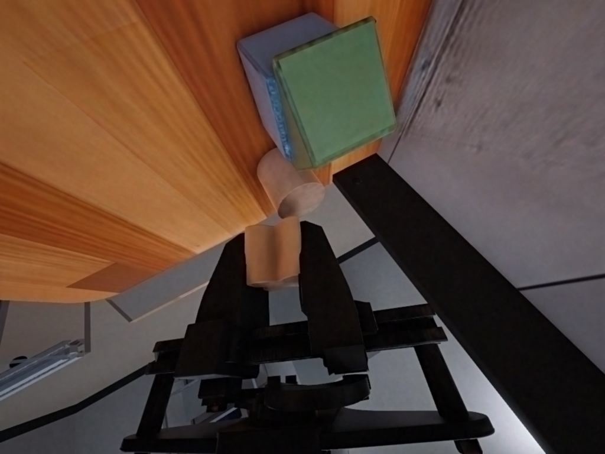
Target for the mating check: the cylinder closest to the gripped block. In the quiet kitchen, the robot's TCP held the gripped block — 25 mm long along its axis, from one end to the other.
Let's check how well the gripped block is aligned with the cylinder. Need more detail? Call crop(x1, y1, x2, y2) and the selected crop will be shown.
crop(180, 100, 400, 320)
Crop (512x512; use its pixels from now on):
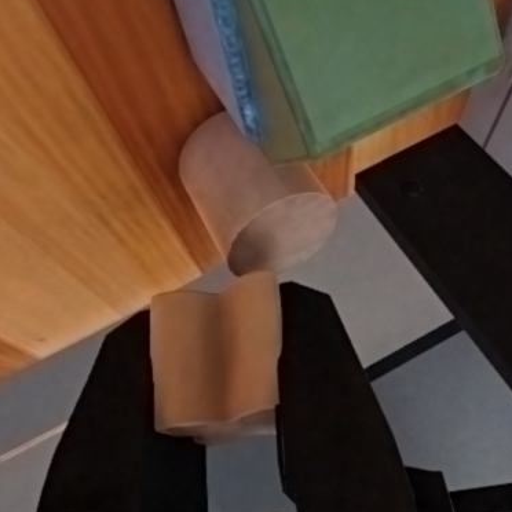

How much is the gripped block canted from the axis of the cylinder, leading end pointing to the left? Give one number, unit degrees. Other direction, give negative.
-20

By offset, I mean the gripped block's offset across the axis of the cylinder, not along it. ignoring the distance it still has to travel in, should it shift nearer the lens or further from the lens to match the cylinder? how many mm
further from the lens, 5.4 mm

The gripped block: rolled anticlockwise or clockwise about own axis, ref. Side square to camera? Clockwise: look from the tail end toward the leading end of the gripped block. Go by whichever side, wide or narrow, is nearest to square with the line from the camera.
Anticlockwise

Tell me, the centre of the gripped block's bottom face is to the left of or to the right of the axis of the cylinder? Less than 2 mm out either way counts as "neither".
Left

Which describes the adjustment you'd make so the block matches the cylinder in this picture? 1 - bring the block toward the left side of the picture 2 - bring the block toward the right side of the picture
2
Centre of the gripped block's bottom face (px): [230, 307]
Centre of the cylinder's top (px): [284, 240]
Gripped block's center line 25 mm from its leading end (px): [239, 429]
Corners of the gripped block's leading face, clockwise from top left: [146, 294], [272, 265], [299, 317], [199, 338]
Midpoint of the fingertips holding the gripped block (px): [235, 329]
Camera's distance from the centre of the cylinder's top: 10.2 cm
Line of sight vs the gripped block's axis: 64°
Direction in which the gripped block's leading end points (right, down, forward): [-0.12, -0.88, 0.45]

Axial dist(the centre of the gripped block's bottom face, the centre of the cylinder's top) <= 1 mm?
No
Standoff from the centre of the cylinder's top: 10.7 mm
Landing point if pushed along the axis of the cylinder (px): [210, 268]
